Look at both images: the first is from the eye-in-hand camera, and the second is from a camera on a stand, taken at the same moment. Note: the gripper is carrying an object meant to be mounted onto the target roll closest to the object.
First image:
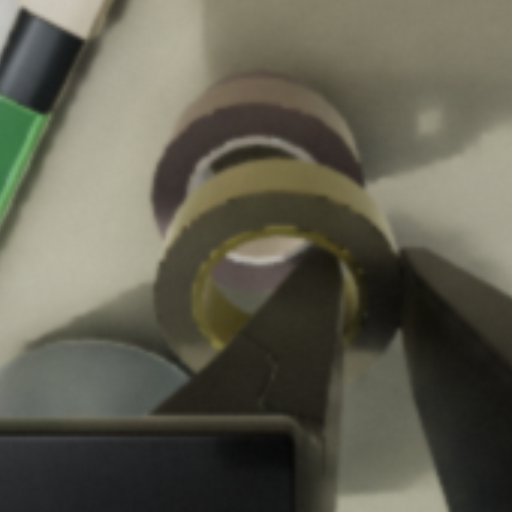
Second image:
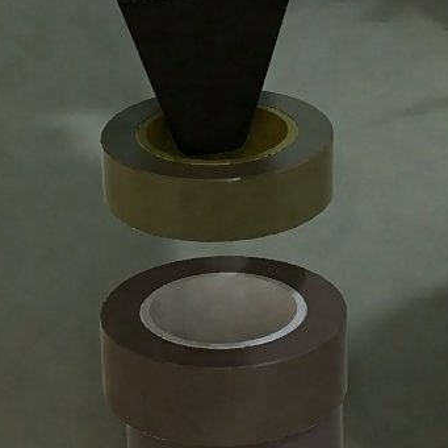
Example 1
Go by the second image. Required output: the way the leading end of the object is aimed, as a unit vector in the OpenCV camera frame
[0.02, 0.89, 0.45]

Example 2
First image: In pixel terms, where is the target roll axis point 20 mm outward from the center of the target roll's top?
(256, 263)

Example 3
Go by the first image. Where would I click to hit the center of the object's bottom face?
(279, 261)

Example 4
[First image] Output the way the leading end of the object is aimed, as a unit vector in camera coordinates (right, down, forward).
[0.00, -0.37, 0.93]

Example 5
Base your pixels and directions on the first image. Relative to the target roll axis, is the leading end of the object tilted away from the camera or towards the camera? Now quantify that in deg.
0°

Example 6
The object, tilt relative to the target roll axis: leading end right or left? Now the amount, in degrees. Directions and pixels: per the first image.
0°

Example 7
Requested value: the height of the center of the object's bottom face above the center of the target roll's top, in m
0.019

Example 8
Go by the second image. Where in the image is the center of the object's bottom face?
(219, 193)

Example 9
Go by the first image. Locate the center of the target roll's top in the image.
(258, 203)

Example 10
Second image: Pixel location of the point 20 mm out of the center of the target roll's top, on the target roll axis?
(220, 199)

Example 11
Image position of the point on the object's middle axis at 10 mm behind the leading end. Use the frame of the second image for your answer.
(217, 137)

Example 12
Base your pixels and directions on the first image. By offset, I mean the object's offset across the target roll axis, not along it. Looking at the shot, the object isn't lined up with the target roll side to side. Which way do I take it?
Left

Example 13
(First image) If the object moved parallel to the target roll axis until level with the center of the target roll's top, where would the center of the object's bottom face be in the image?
(278, 203)

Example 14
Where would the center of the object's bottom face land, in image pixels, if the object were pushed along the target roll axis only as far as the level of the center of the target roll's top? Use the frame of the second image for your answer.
(222, 298)

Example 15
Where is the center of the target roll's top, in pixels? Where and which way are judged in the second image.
(223, 308)

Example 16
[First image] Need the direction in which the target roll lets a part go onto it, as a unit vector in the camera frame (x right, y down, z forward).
[0.00, -0.38, 0.92]

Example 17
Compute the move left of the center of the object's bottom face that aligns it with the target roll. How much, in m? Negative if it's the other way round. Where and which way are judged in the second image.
0.000
